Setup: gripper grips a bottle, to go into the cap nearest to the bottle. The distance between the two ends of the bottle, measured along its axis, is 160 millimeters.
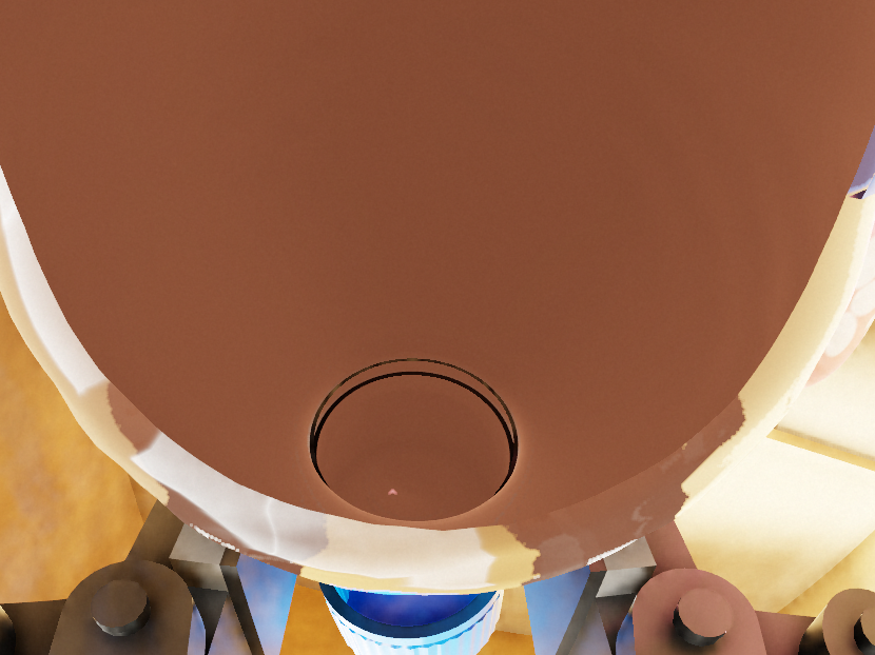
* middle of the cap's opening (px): (410,552)
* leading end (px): (409,511)
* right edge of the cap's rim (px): (493,538)
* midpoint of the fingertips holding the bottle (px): (412,453)
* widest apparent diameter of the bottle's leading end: 166 px
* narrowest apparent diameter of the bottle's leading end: 147 px
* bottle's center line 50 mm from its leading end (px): (423,224)
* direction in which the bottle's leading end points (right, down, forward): [0.04, 0.67, 0.74]
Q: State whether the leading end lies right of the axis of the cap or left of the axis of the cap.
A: right
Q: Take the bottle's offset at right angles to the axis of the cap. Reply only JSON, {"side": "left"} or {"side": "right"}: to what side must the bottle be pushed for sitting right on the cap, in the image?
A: {"side": "left"}
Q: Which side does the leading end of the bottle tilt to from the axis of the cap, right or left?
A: left
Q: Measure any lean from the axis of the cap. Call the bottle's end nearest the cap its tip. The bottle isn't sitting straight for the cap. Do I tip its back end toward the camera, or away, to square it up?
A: Away
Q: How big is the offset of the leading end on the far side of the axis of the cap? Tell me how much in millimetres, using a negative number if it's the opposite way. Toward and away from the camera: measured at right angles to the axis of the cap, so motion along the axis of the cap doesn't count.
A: 3
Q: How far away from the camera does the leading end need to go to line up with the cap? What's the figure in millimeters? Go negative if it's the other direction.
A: -3
